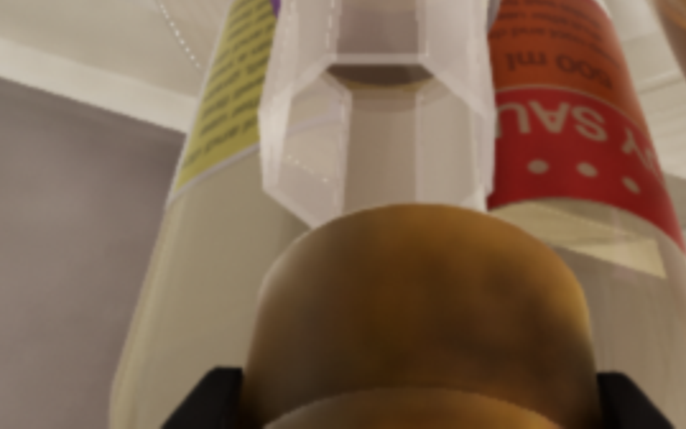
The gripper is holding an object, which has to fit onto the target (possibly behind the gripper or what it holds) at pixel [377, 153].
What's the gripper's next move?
Swing the object's rear end 5.1° towards the camera, pivoting on its leading end. Move the object 5.1 mm left and 8.1 mm towards the camera. Then slide it straight on.
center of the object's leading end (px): (421, 318)
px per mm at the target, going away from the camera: 7.2
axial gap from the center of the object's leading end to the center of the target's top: 16.5 mm
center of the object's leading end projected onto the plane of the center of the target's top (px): (420, 210)
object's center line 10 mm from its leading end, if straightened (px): (421, 398)
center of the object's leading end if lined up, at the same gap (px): (372, 256)
